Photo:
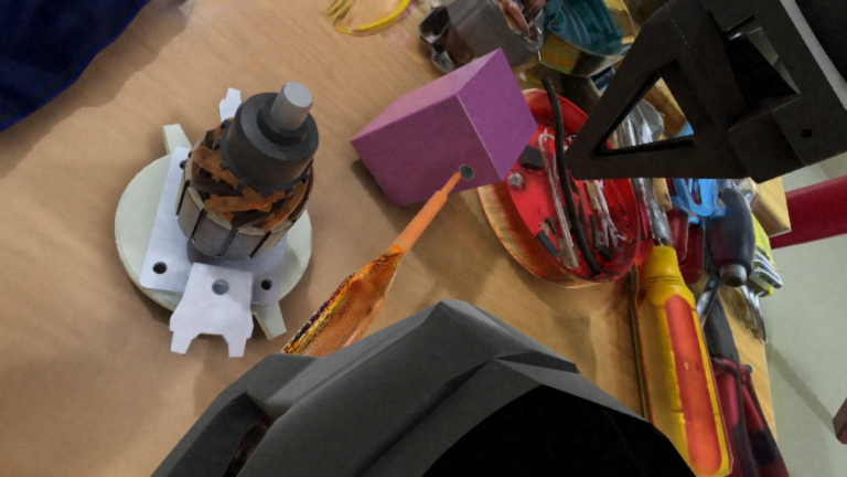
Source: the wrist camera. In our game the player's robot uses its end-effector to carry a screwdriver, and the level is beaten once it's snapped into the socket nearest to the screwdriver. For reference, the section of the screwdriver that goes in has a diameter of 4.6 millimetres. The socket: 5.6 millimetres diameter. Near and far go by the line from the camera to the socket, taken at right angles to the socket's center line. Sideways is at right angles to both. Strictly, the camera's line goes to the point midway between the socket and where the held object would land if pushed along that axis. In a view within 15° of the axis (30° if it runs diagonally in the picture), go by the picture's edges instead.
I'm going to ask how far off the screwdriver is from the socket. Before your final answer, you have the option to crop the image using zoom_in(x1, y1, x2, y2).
zoom_in(400, 140, 520, 260)
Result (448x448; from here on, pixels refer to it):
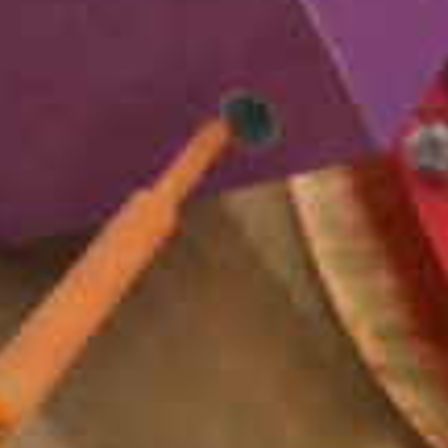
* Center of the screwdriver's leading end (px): (223, 122)
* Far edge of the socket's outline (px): (234, 138)
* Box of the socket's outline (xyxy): [221, 95, 275, 145]
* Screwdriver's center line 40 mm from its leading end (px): (10, 389)
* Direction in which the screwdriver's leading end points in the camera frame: [0.46, -0.61, 0.64]
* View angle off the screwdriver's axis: 40.3°
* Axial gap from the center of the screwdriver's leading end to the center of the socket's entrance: 2 mm
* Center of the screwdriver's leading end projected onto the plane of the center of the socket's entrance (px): (234, 109)
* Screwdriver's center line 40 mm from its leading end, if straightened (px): (7, 406)
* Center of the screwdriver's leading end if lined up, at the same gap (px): (237, 134)
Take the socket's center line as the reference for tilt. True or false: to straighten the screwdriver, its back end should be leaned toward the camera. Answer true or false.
false
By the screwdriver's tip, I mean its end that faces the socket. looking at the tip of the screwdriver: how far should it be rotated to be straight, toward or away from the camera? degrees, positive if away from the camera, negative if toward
-2.9°
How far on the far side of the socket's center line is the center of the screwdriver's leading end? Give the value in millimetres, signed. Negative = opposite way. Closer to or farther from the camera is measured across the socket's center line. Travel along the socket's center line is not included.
0
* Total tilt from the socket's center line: 3.0°
